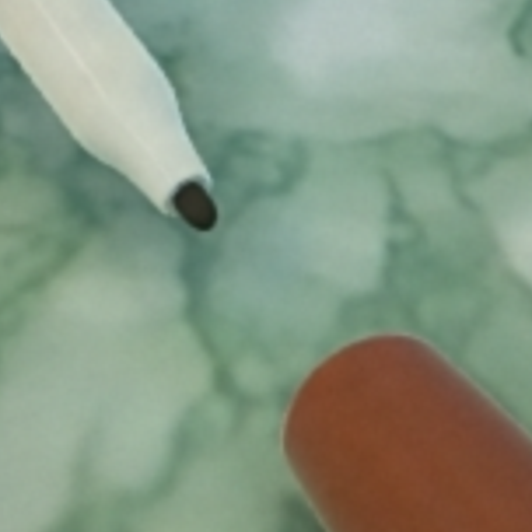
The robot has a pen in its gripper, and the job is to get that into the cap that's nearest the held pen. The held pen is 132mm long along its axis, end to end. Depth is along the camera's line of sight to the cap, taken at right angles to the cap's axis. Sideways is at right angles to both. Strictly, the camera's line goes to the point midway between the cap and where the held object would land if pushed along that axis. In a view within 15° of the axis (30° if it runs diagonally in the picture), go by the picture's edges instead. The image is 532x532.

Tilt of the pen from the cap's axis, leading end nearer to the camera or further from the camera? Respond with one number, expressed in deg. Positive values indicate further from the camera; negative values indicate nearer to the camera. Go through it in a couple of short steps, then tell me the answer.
Leading end at (211, 226)
20 mm back along its center line: (84, 59)
If it were straight, that would be at (112, 105)
The difference has a component of 58.0 px nearer to the camera
At about 10.97 px/mm, that's 58.0 / 10.97 = 5.3 mm
Its rear end leans asin(5.3 / 20) = 15° that way, so its leading end points further from the camera
Final answer: 15
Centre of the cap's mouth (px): (364, 411)
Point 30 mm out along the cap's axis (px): (165, 168)
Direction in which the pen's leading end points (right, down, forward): [0.47, 0.62, -0.62]
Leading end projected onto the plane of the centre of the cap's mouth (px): (359, 409)
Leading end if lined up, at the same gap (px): (215, 229)
